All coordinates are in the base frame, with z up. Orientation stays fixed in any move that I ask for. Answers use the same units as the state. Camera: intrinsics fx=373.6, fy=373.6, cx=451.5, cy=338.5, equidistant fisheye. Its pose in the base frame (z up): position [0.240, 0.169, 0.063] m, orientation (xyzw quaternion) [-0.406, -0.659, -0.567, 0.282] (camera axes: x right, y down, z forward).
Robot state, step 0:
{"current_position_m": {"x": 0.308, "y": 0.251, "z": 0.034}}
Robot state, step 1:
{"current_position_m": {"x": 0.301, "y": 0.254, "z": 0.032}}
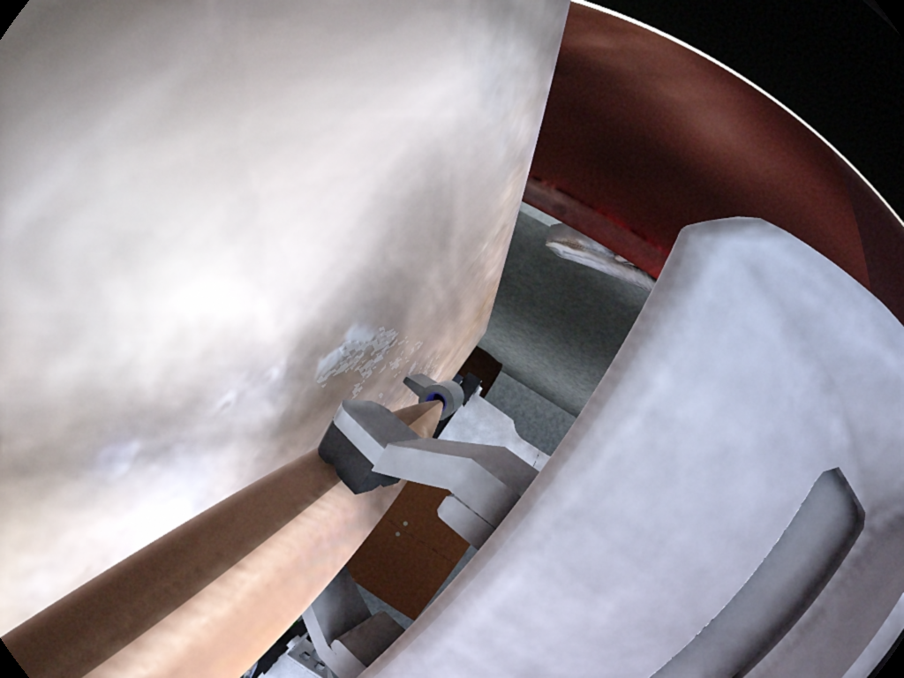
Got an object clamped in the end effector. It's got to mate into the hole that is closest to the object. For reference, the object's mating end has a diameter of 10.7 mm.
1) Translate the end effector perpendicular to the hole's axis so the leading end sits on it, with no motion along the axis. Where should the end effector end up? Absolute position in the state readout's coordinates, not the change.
{"x": 0.302, "y": 0.254, "z": 0.029}
